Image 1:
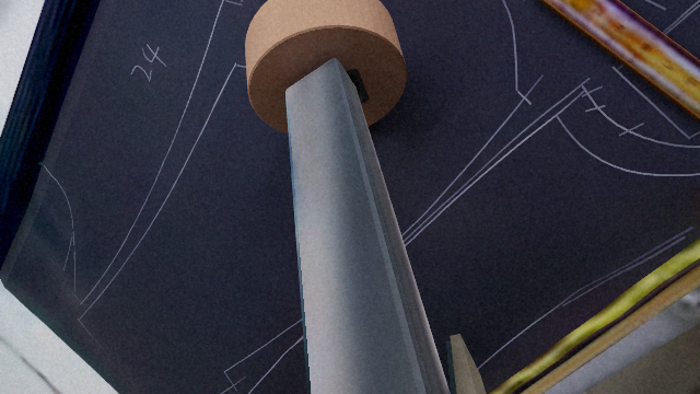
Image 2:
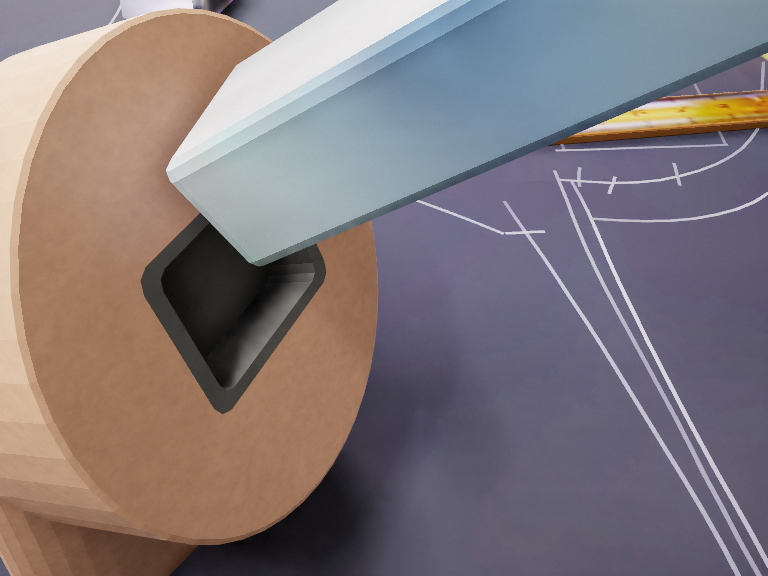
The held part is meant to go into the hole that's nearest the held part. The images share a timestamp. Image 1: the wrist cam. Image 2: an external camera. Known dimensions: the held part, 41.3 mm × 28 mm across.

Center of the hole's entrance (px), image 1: (330, 97)
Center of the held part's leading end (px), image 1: (320, 87)
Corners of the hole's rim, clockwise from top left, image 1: (293, 95), (352, 72), (364, 100), (312, 118)
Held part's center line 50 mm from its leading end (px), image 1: (331, 141)
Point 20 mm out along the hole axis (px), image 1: (334, 119)
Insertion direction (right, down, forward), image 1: [-0.17, -0.94, 0.30]
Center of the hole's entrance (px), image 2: (247, 275)
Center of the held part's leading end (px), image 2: (241, 166)
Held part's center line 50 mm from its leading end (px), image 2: (435, 63)
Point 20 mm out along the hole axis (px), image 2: (317, 271)
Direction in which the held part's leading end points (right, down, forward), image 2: [-0.79, 0.28, 0.55]
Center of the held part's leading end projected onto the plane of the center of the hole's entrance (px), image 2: (199, 172)
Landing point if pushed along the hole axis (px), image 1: (318, 74)
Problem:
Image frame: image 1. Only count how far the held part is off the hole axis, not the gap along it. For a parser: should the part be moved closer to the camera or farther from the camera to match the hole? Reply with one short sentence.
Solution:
It should be moved farther from the camera.
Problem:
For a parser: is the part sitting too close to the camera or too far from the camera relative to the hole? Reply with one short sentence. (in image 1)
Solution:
It is too close to the camera.
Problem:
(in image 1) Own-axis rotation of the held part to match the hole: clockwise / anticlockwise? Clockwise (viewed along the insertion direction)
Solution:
Clockwise
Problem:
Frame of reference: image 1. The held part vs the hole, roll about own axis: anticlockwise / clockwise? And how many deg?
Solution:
Anticlockwise, 8°
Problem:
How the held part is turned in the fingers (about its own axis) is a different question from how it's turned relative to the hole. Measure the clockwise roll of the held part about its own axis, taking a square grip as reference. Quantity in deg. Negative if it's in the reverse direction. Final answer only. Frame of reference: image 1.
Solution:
2
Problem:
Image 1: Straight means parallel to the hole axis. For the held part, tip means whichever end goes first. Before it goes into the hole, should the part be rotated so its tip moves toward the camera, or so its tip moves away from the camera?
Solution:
It should be rotated so its tip moves toward the camera.
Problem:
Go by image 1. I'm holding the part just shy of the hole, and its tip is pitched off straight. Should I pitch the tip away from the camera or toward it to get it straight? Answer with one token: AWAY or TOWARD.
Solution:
TOWARD
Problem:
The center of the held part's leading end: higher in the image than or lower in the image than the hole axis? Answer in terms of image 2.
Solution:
Higher
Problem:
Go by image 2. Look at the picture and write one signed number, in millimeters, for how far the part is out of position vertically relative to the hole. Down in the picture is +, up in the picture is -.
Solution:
-24 mm
